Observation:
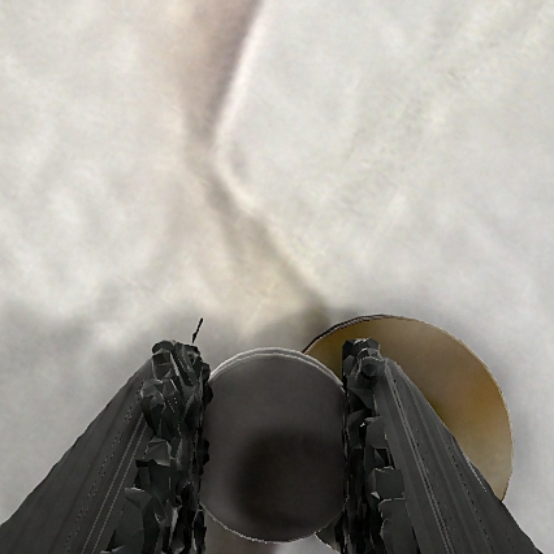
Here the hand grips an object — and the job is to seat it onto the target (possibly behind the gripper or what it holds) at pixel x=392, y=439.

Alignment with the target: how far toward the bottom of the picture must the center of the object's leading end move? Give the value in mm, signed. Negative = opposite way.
1
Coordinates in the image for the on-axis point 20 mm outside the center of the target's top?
(416, 473)
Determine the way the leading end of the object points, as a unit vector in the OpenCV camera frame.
[0.06, 0.11, 0.99]
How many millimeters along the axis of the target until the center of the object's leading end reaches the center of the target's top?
Can't tell exactly from nearly end-on: probably 0 to 7 mm. A look from the side would help.
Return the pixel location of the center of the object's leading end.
(273, 436)
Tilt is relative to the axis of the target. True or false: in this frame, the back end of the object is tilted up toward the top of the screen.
False
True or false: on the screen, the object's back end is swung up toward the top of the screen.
False
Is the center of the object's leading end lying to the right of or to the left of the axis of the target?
Left
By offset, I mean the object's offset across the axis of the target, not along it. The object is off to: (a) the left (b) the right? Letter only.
a
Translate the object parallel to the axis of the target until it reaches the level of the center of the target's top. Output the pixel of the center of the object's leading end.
(273, 432)
